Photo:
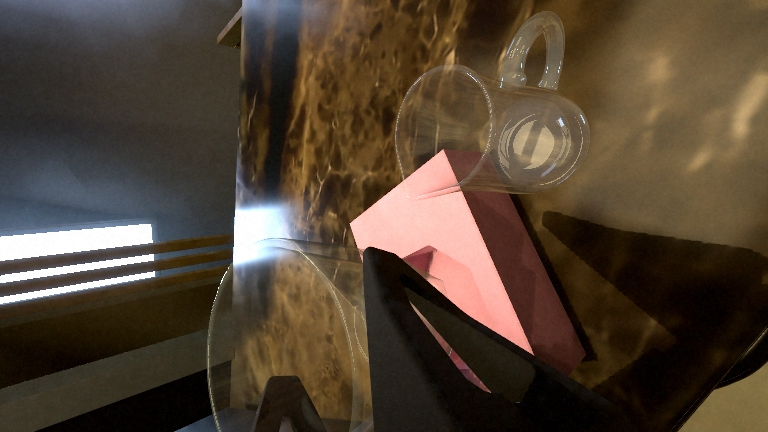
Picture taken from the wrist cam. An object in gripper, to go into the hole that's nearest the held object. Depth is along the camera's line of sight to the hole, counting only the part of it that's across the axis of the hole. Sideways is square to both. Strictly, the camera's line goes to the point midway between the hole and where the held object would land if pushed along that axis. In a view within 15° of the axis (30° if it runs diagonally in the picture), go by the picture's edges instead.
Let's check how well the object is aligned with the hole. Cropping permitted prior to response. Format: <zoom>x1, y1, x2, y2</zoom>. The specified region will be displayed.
<zoom>140, 12, 560, 432</zoom>
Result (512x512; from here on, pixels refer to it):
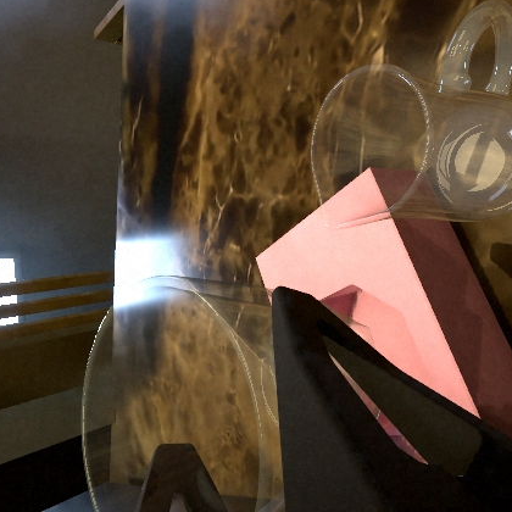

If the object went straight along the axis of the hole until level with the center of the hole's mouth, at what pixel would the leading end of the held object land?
(363, 357)

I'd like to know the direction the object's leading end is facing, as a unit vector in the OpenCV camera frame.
[0.60, 0.10, 0.79]

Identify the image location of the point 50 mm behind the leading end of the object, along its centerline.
(239, 400)

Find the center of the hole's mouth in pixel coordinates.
(358, 361)

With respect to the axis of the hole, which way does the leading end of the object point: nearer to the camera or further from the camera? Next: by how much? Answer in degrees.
Further, 16 deg

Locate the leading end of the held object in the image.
(322, 375)

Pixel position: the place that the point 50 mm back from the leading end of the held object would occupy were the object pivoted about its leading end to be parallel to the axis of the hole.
(219, 420)

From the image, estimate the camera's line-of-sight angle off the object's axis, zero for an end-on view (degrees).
35 deg

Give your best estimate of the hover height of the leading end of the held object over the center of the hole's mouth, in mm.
27 mm

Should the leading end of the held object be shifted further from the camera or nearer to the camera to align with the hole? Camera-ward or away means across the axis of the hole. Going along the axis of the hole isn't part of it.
Further

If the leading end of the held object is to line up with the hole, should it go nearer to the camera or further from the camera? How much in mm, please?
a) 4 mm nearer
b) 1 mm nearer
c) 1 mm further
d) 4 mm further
d

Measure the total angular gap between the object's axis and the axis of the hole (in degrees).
17 deg
